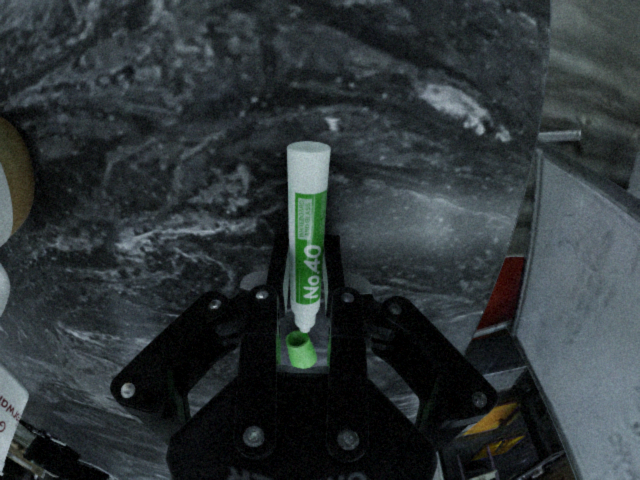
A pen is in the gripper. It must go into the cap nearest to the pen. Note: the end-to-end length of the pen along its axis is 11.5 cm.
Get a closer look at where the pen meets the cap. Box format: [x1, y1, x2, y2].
[260, 290, 360, 390]
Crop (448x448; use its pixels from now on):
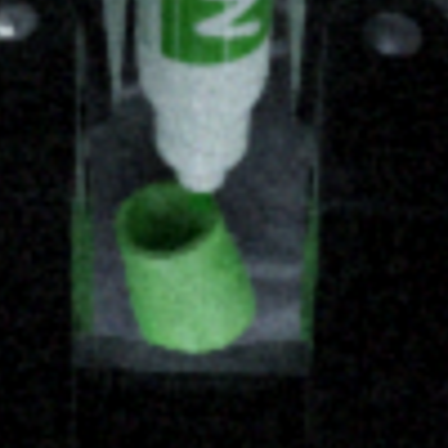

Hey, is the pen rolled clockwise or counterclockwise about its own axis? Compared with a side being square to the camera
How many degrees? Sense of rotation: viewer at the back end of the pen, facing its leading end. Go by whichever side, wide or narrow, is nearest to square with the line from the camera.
Can't tell exactly from this view: somewhere between 16 degrees clockwise and 13 degrees counterclockwise. I'd look again from closer, or from another side.

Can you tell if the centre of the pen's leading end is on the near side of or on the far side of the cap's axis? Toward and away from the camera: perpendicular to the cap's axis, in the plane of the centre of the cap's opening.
near side

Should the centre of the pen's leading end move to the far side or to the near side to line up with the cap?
far side

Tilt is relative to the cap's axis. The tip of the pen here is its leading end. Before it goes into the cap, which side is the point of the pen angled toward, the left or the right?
It's angled toward the left.

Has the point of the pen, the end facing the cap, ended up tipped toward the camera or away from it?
Away from it

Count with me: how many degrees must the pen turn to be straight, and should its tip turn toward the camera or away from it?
4 degrees, toward the camera.

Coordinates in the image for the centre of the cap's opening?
(166, 217)

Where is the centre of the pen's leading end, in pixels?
(200, 203)

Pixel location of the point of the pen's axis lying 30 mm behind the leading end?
(203, 47)

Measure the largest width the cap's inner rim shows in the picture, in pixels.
88 px

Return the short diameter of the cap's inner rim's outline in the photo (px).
64 px

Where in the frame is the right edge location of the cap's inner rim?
(208, 205)

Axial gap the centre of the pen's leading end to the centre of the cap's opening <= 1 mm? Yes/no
no

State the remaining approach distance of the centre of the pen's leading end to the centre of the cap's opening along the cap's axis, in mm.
8 mm

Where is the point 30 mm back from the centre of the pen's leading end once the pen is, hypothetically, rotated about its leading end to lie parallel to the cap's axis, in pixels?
(155, 47)

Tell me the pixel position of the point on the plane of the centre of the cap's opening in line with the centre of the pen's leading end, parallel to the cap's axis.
(211, 241)

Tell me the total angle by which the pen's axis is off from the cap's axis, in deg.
11 degrees
